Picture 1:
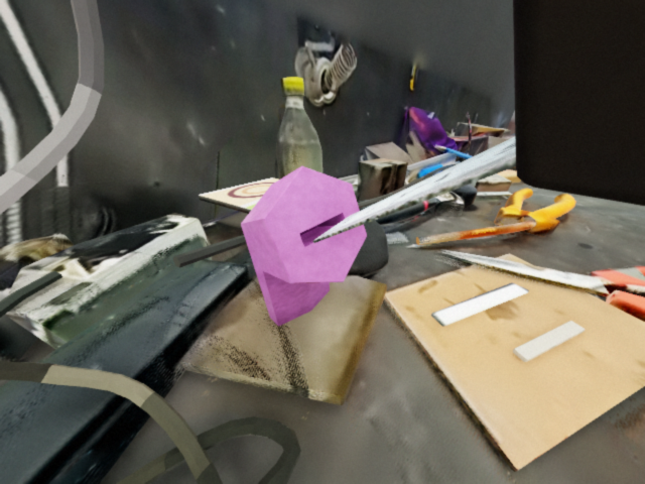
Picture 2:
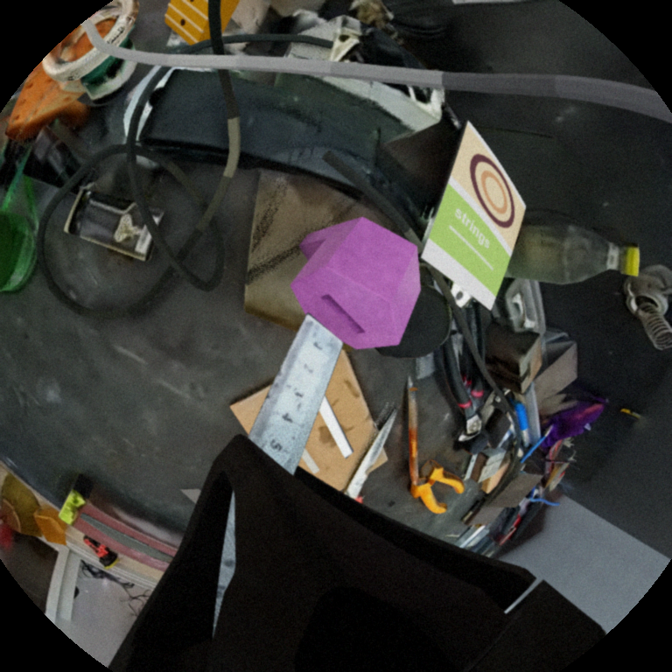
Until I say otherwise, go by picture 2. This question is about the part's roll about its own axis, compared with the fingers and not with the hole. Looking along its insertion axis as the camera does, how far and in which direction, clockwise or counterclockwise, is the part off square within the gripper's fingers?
It's 6.5° counterclockwise off square in the fingers.

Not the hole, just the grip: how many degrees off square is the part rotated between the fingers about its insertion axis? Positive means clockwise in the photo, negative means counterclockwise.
-6.5°

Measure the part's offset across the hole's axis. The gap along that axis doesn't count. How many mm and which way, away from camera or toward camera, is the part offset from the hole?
3 mm toward the camera.

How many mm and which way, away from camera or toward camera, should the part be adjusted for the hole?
3 mm away from the camera.

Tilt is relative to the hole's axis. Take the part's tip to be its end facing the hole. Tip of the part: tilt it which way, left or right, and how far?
6.2° to the right

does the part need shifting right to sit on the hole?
yes

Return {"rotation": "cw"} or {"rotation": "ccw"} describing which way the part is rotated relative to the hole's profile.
{"rotation": "ccw"}

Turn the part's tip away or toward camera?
toward

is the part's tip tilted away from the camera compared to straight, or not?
yes

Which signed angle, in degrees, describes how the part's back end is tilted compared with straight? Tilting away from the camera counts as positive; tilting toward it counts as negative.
-11.0°
